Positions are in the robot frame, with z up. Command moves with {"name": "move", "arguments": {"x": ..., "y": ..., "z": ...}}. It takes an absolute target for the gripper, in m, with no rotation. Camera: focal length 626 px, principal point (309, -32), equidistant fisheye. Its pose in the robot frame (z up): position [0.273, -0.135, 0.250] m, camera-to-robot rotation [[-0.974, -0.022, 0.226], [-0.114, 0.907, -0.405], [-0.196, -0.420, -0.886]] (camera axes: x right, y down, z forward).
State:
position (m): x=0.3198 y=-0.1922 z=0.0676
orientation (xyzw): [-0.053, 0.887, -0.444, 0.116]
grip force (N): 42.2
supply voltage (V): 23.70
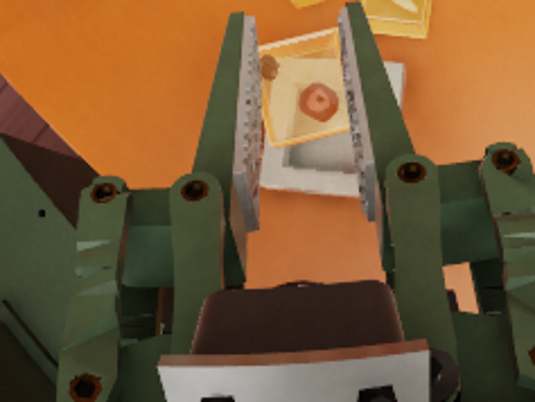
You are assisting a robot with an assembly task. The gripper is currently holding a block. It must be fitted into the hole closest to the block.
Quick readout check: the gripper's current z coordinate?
0.0676 m

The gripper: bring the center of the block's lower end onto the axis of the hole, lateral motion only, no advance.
{"name": "move", "arguments": {"x": 0.3189, "y": -0.1886, "z": 0.0676}}
